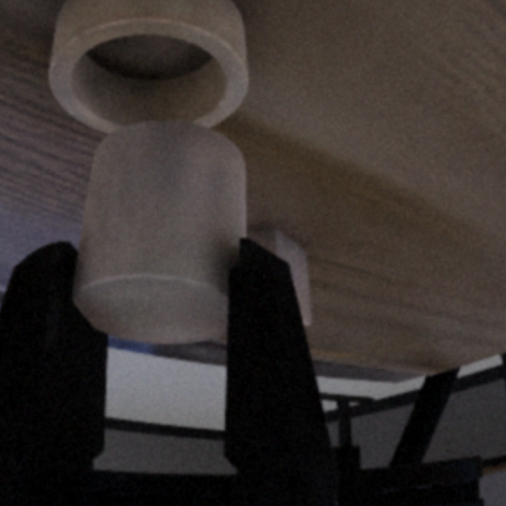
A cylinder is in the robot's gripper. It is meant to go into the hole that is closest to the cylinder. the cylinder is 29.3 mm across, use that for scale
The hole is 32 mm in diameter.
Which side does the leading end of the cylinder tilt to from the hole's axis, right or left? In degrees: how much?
right, 3.1 degrees
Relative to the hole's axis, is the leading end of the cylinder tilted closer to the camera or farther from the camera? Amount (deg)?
farther, 5.6 degrees
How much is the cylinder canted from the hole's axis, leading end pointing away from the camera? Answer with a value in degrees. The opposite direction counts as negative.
5.6
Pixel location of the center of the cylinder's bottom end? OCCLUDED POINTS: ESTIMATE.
(169, 167)
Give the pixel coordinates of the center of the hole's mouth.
(148, 88)
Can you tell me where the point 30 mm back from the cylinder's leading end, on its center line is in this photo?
(157, 310)
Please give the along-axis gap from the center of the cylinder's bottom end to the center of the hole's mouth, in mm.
19.0 mm
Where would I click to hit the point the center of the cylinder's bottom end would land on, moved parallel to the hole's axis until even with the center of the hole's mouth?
(170, 88)
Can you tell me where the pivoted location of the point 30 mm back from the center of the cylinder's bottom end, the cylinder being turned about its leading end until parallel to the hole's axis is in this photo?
(167, 317)
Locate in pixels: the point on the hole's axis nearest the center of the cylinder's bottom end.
(145, 166)
